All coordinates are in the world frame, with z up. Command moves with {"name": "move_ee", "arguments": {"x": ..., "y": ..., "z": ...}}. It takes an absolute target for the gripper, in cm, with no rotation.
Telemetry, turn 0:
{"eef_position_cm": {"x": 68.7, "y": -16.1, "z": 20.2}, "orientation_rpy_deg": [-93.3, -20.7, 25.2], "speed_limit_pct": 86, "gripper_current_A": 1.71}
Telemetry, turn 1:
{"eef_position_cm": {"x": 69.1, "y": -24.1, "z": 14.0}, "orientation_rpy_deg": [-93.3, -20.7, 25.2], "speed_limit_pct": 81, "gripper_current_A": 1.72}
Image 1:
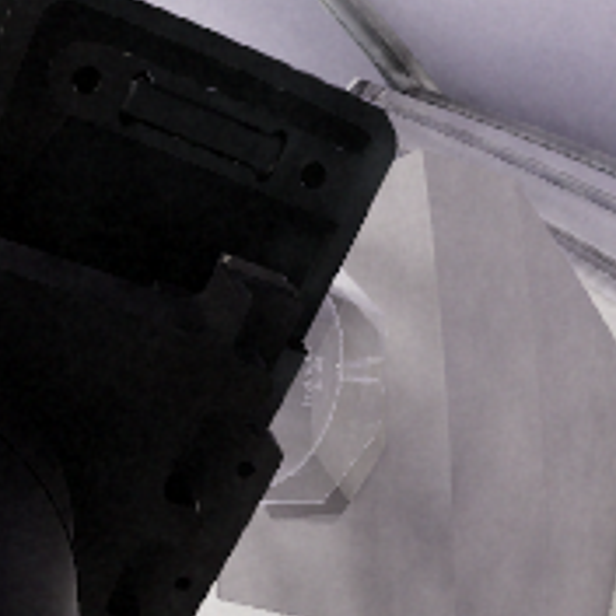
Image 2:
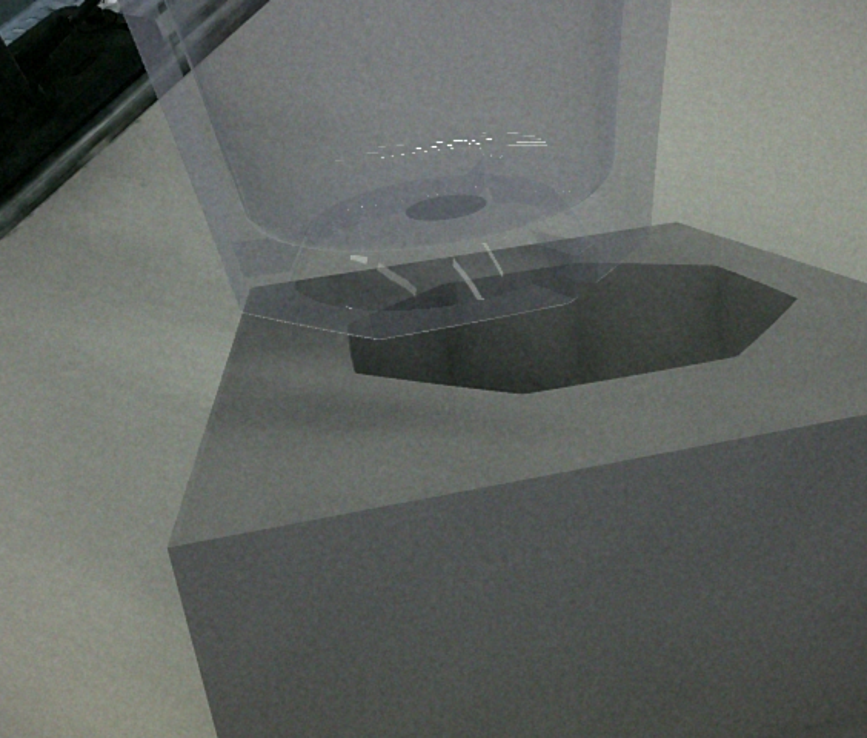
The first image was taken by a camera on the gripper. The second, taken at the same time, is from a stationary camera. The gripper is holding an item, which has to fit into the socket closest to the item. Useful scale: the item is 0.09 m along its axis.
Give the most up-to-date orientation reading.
[-93.3, -20.7, 25.2]

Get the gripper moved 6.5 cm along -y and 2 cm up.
{"name": "move_ee", "arguments": {"x": 69.1, "y": -30.6, "z": 16.0}}
